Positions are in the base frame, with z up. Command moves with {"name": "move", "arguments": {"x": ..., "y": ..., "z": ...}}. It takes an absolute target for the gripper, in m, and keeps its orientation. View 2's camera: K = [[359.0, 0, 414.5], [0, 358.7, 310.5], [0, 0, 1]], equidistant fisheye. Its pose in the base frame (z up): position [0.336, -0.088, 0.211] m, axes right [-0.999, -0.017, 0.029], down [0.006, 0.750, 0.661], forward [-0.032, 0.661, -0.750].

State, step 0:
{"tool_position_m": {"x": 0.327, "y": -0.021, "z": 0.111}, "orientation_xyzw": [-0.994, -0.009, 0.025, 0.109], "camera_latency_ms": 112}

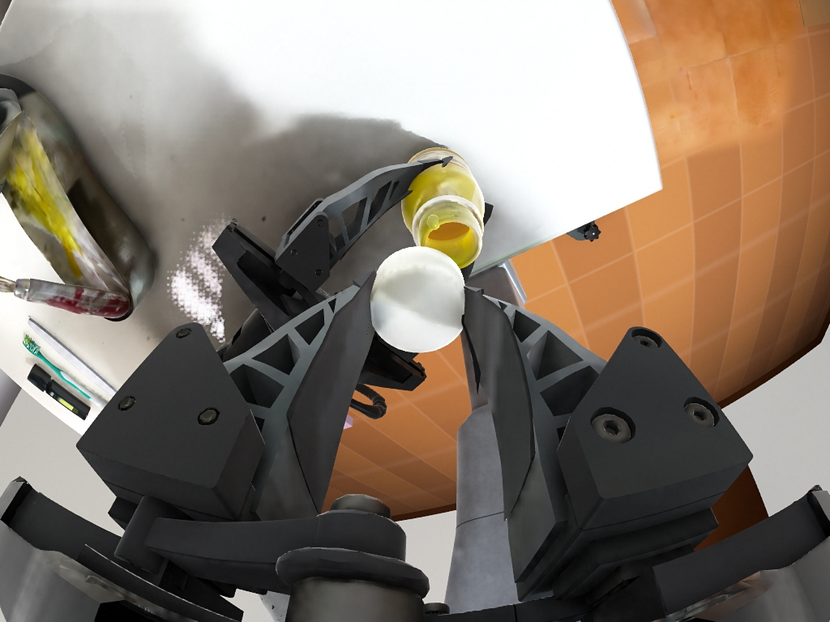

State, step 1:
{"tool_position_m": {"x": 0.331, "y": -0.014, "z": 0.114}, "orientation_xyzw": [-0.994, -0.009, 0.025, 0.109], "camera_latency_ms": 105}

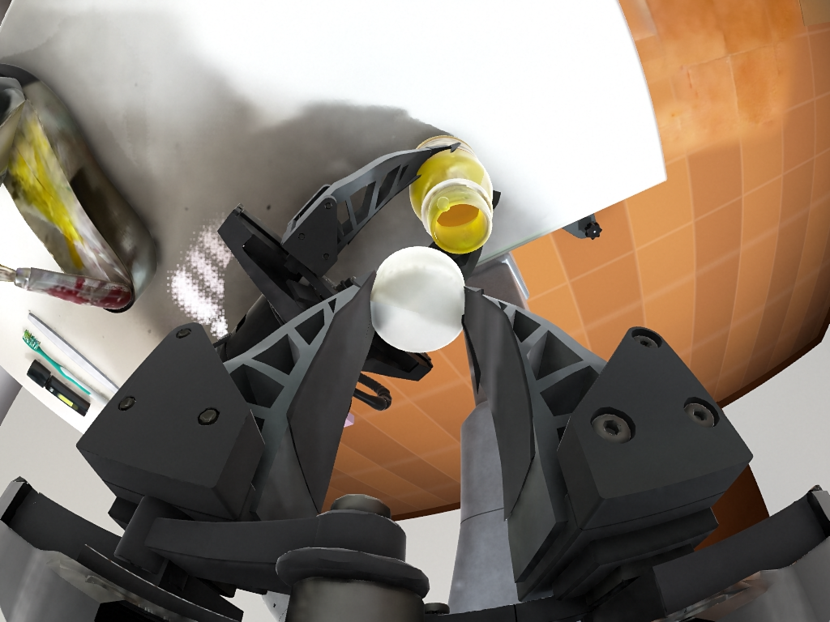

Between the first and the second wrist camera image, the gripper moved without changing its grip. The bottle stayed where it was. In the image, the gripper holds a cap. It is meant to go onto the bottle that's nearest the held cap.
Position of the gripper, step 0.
{"x": 0.327, "y": -0.021, "z": 0.111}
